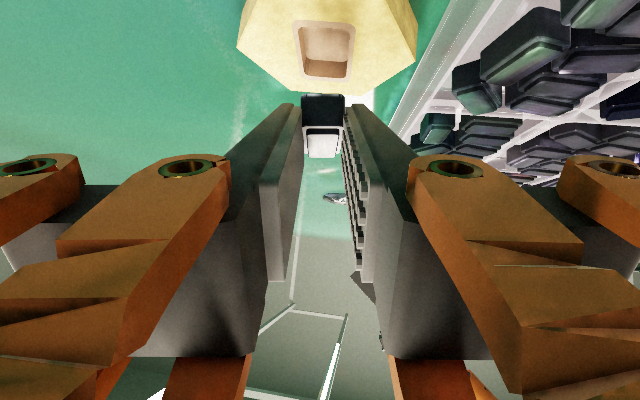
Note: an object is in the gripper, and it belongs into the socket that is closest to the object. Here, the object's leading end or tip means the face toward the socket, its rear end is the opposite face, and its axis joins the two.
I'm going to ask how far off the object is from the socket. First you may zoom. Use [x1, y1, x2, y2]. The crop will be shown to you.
[200, 0, 430, 230]
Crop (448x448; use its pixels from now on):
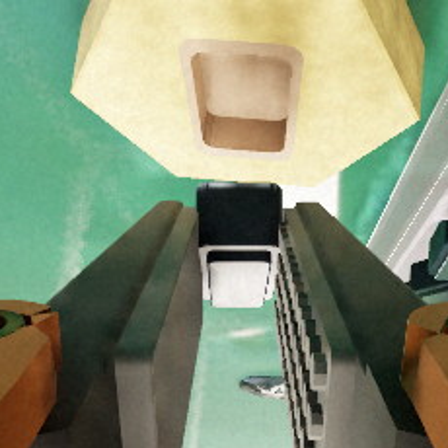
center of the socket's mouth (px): (242, 108)
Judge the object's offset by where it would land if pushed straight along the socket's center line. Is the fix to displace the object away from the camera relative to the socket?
Yes
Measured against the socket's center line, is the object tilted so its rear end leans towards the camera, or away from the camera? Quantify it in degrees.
towards, 2.0°
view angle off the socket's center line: 56.6°
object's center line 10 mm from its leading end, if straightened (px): (232, 270)
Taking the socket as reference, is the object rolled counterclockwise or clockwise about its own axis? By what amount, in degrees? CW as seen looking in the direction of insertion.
clockwise, 2.5°
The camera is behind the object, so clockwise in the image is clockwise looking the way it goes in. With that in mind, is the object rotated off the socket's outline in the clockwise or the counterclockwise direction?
It's rotated off in the clockwise direction.
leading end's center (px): (237, 218)
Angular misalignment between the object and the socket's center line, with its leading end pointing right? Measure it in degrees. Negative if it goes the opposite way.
-6.2
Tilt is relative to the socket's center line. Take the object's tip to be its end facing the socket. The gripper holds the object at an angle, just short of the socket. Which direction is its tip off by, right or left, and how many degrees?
Left, 6.2 degrees
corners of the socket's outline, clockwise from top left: (188, 50), (292, 58), (284, 153), (203, 147)
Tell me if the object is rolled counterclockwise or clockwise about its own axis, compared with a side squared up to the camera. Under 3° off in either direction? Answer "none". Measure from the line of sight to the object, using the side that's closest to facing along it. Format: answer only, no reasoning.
none
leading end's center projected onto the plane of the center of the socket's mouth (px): (252, 91)
